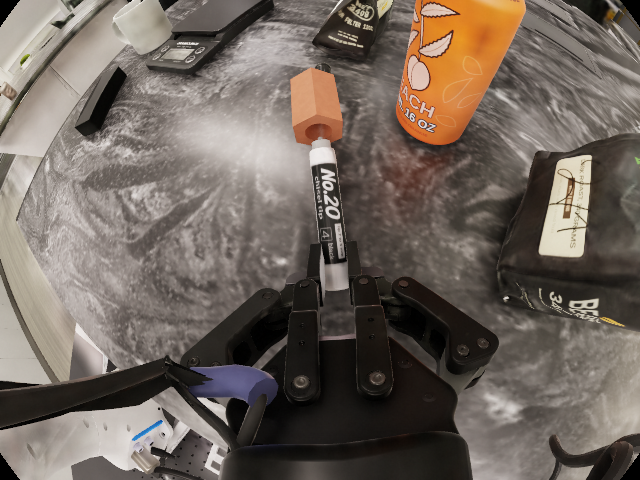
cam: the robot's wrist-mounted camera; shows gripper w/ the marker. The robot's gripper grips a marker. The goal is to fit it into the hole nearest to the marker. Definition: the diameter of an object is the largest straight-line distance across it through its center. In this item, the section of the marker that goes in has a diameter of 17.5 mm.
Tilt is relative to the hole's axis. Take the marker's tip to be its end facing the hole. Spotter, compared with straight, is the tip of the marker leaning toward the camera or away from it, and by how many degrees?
Toward the camera, 18°
